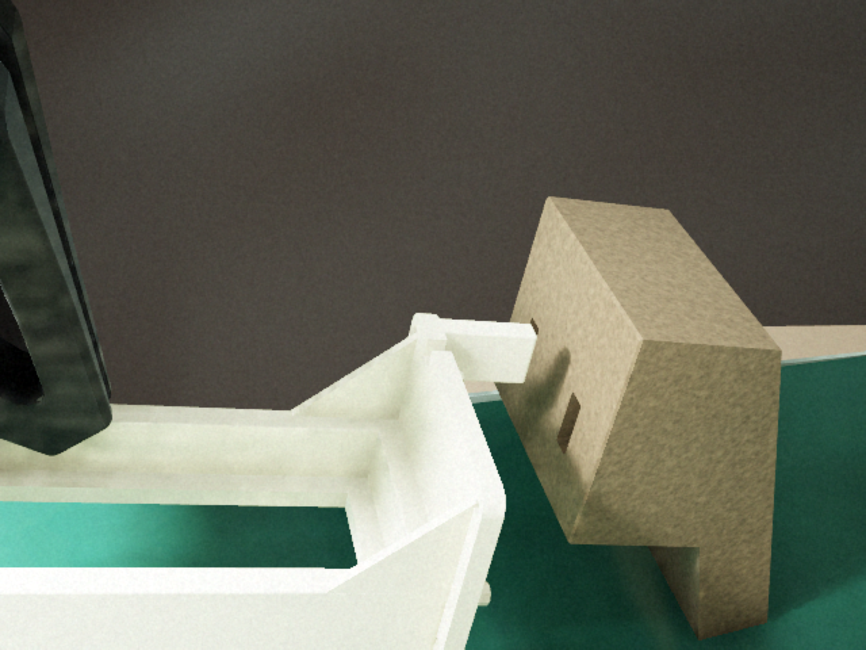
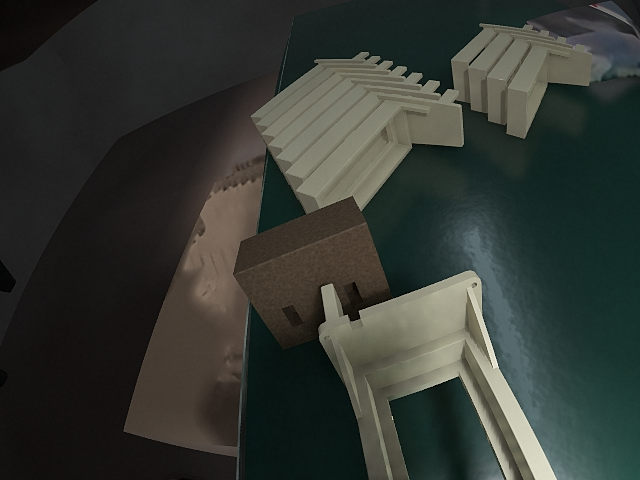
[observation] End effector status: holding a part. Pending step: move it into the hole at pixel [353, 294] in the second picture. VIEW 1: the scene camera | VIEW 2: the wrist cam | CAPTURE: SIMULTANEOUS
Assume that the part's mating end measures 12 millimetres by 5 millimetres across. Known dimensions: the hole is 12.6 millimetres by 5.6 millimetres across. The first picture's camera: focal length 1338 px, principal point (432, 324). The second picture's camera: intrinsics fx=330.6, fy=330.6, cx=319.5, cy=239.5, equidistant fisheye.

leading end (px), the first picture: (528, 353)
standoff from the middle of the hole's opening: 9.9 mm
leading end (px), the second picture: (331, 295)
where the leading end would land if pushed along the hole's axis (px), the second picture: (328, 281)
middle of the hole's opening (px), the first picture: (568, 423)
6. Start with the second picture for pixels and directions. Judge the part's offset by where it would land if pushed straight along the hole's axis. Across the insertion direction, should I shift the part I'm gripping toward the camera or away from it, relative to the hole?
I should shift it away from the camera.
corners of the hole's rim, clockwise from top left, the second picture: (342, 286), (354, 281), (363, 301), (351, 306)
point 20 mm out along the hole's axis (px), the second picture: (362, 324)
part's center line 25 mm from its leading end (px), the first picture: (411, 347)
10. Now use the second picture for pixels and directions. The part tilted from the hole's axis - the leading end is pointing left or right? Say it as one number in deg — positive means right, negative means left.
+0.5
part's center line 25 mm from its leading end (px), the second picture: (339, 340)
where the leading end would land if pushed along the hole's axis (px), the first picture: (572, 357)
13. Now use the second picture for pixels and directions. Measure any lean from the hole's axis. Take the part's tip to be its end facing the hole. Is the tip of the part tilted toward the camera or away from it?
toward
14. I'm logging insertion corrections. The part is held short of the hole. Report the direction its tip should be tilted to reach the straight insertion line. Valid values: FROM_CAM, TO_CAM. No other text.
FROM_CAM
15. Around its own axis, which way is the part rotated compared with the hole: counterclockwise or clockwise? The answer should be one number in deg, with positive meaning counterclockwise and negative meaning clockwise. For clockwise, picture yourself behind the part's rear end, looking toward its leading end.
-1.8
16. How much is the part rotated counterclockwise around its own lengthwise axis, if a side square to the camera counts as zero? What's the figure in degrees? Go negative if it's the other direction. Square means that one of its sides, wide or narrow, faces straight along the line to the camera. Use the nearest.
+10.3
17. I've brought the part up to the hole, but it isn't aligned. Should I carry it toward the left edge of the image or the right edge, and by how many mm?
The right edge, 9.2 mm
